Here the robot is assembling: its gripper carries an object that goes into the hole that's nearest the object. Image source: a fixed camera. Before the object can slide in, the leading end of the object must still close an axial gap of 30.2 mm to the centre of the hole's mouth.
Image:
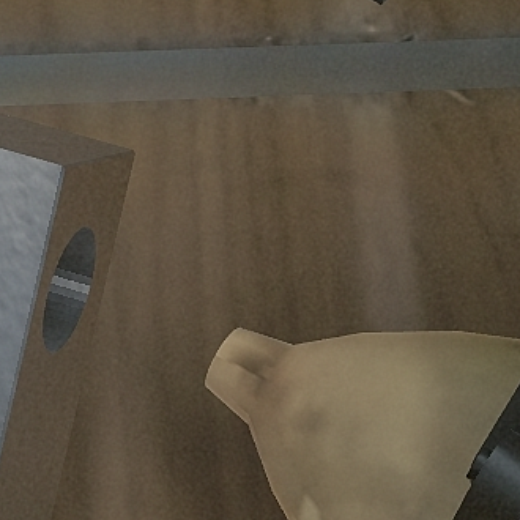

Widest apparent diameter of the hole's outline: 131 px
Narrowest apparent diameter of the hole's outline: 39 px
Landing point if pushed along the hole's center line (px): (61, 307)
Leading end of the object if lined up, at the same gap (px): (226, 336)
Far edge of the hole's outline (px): (88, 295)
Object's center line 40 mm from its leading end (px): (415, 468)
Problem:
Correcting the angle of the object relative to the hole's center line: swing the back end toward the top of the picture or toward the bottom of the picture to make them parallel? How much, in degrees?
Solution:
Up, 13°
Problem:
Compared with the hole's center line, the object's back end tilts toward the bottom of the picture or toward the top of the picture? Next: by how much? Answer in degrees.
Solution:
Down, 13°
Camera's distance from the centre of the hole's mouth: 47.0 cm
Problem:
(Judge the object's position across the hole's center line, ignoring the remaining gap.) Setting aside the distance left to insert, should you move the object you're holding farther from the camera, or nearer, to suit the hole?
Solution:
Farther
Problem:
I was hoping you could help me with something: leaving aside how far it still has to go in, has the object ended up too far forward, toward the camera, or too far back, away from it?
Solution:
forward
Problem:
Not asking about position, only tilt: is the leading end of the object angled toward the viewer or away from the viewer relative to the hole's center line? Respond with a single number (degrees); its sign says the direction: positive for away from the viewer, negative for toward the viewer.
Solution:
+1
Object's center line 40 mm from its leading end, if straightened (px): (436, 419)
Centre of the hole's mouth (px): (69, 289)
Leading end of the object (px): (219, 354)
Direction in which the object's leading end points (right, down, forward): [-0.83, -0.47, 0.29]
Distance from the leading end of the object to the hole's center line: 4 mm
